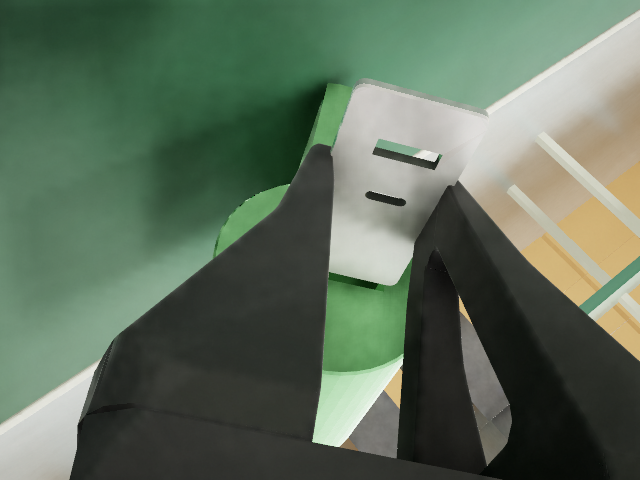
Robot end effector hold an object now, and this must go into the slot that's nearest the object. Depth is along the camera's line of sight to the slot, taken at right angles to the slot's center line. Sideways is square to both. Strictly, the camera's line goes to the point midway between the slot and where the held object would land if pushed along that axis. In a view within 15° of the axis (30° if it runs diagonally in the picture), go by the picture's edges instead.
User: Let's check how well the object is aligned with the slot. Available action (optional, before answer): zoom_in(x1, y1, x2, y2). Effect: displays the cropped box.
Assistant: zoom_in(230, 50, 540, 360)
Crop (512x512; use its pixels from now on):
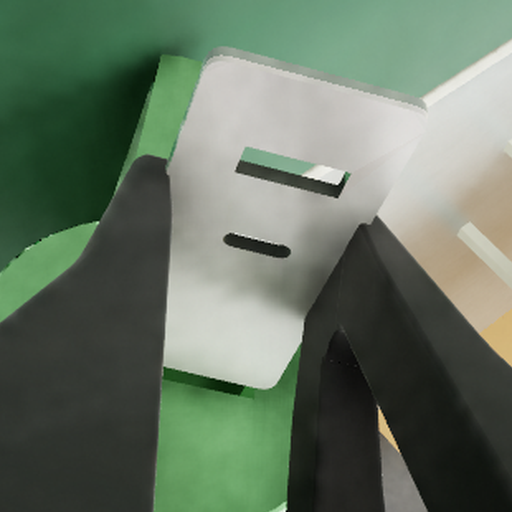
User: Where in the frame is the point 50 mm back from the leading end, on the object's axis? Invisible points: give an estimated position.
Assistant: [320, 85]
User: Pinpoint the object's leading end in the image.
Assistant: [188, 365]
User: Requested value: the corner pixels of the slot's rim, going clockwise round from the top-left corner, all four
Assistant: [68, 325], [256, 367], [254, 399], [63, 357]
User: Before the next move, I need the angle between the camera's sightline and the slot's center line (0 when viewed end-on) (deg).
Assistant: 37.3 degrees
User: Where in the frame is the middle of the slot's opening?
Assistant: [161, 362]
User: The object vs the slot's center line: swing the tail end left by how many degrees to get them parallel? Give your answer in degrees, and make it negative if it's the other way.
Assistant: -0.7
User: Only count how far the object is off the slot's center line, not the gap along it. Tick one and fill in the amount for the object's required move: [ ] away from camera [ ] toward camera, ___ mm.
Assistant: Away from camera, 0.7 mm
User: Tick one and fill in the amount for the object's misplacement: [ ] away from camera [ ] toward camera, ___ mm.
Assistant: Toward camera, 0.7 mm
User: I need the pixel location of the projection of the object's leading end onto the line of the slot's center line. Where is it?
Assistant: [167, 351]
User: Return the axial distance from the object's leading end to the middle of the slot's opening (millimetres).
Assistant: 2.7 mm
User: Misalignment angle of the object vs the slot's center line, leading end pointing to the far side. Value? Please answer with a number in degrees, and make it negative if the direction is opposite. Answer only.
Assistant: +0.9
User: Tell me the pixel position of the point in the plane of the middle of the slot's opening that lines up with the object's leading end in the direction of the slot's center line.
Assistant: [182, 377]
